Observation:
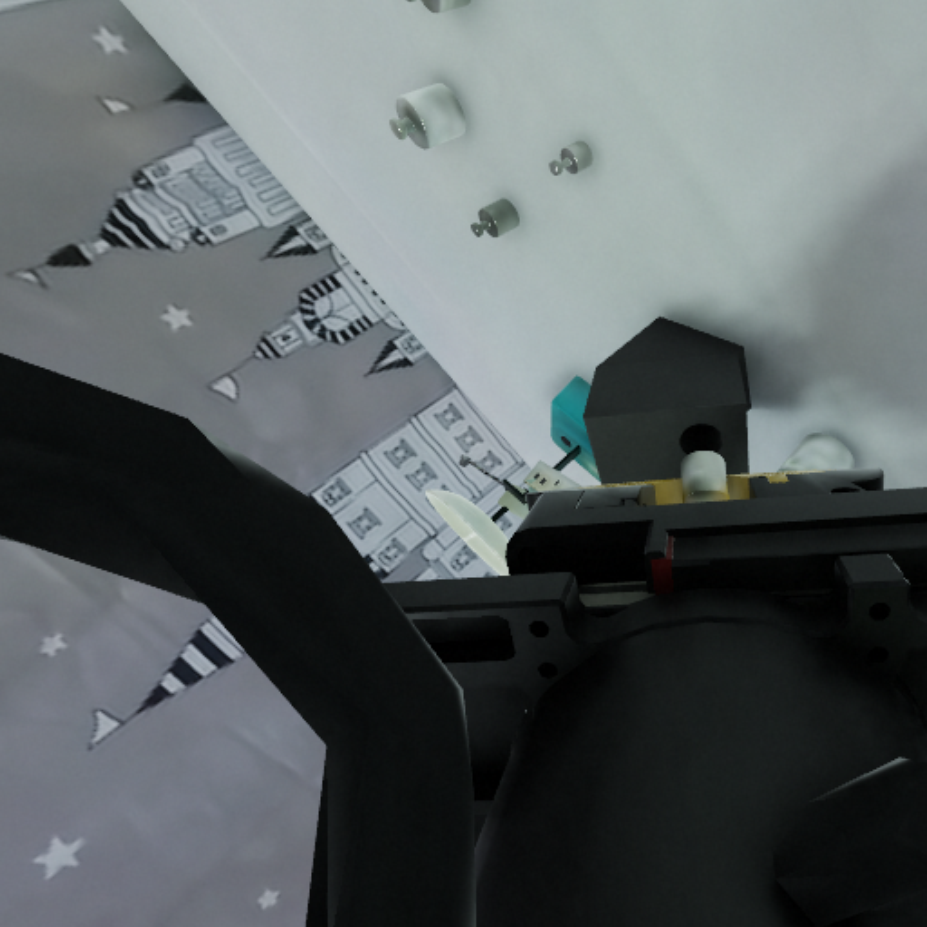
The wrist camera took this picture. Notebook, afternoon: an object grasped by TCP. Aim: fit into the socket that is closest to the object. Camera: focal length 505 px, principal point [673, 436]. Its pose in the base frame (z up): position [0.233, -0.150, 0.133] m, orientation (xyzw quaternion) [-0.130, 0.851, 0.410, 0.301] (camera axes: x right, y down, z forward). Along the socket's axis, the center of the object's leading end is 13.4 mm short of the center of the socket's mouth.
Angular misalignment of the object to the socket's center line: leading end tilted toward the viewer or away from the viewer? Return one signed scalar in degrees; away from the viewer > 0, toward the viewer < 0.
-14

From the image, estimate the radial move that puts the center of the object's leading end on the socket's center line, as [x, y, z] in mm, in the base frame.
[-0.3, 1.5, 0.3]

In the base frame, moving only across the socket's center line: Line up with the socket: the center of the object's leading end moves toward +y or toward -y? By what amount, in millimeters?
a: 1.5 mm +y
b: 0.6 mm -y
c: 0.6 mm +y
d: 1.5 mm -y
a

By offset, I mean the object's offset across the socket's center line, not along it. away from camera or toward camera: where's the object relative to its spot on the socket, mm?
toward camera, 1.6 mm

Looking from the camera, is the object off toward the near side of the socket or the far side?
Near side

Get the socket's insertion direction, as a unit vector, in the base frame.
[0.60, 0.24, -0.76]

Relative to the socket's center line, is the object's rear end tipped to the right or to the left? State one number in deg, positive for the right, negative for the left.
1
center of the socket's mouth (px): [701, 441]
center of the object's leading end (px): [702, 462]
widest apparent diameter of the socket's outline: 44 px
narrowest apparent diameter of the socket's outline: 34 px
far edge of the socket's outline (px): [702, 458]
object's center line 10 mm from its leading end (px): [704, 488]
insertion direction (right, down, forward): [0.01, -0.60, 0.80]
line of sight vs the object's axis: 54°
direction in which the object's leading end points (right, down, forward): [-0.03, -0.78, 0.63]
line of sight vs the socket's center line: 38°
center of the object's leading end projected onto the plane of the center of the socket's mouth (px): [701, 437]
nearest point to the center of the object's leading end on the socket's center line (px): [702, 466]
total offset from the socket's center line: 1.6 mm
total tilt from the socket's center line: 14°
